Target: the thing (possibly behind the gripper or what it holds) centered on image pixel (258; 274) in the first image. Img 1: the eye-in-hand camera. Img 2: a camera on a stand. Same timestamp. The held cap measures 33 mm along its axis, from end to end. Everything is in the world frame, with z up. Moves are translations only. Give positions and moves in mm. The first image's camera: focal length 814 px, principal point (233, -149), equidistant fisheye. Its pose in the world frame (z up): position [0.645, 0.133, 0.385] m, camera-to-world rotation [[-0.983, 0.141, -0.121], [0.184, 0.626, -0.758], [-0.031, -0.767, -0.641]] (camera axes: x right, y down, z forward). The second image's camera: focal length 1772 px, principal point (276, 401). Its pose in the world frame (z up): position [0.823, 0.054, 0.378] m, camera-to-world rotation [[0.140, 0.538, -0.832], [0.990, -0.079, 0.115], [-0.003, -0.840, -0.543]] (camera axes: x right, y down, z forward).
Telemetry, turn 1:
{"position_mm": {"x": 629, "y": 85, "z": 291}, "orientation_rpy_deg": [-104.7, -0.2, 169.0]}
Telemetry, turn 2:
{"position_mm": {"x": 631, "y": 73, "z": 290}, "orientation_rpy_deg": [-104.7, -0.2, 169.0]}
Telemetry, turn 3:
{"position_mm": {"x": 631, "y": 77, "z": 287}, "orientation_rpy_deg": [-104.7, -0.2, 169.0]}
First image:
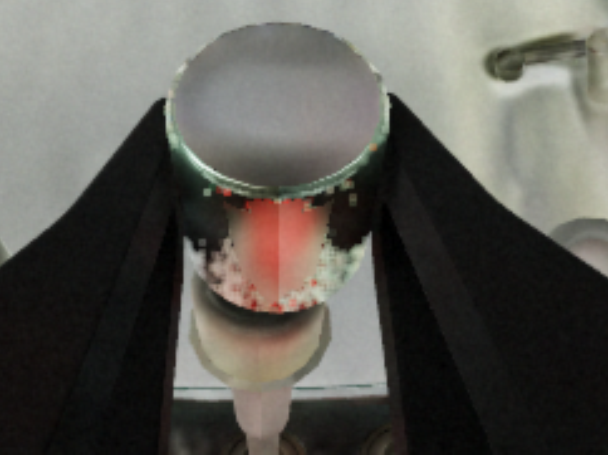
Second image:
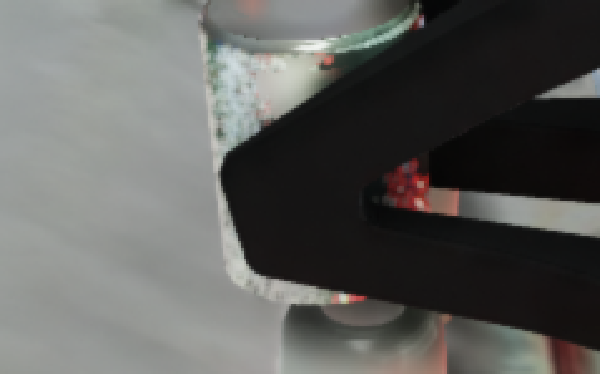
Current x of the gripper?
631

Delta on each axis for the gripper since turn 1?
{"x": 2, "y": -8, "z": -4}

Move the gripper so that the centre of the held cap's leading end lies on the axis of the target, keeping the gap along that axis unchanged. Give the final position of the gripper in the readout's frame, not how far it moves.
{"x": 634, "y": 81, "z": 287}

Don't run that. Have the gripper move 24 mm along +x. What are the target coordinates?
{"x": 655, "y": 77, "z": 287}

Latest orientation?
[-104.7, -0.2, 169.0]
